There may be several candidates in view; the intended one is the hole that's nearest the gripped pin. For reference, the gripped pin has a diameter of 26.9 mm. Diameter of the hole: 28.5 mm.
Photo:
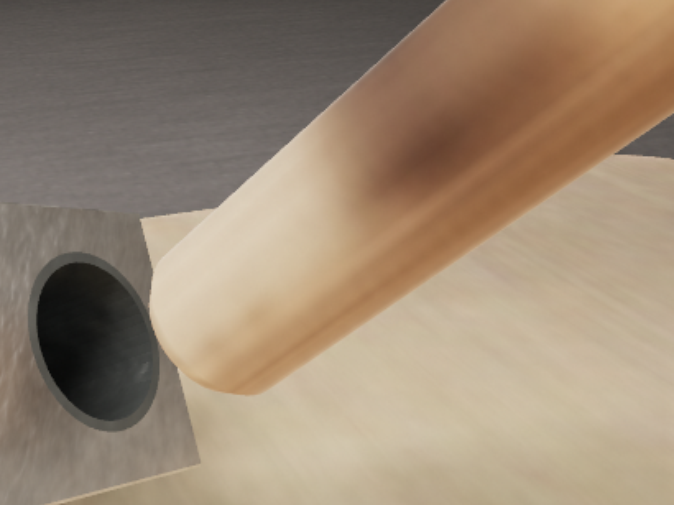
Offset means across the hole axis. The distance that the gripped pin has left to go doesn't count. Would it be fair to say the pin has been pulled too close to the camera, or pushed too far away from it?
pushed
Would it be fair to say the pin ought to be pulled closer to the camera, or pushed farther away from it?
pulled
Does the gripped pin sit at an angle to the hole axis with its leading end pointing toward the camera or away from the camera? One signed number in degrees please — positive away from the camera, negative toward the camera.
3
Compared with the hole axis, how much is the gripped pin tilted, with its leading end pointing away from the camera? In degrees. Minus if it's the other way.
3
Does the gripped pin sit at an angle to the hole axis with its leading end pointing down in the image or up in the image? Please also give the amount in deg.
Down, 15 degrees
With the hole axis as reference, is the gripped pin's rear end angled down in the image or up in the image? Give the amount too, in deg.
Up, 15 degrees
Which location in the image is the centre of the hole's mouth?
x=98, y=340
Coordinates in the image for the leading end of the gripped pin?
x=203, y=332
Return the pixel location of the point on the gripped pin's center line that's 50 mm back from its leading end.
x=447, y=140
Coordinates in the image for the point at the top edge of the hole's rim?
x=70, y=263
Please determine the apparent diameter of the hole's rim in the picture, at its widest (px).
164 px
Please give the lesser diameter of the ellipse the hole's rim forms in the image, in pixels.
107 px
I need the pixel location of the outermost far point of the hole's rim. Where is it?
x=145, y=324
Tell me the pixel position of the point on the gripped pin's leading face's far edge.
x=243, y=316
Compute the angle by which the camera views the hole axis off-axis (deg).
49 degrees
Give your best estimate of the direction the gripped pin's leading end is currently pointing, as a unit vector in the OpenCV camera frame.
[-0.59, 0.51, 0.63]
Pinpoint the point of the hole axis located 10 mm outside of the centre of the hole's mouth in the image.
x=140, y=324
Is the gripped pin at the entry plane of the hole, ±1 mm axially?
No
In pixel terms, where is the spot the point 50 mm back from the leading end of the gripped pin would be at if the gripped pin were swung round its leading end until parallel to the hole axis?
x=502, y=228
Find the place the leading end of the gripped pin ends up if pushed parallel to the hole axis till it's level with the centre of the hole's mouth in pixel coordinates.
x=112, y=364
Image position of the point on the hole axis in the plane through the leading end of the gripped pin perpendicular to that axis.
x=188, y=306
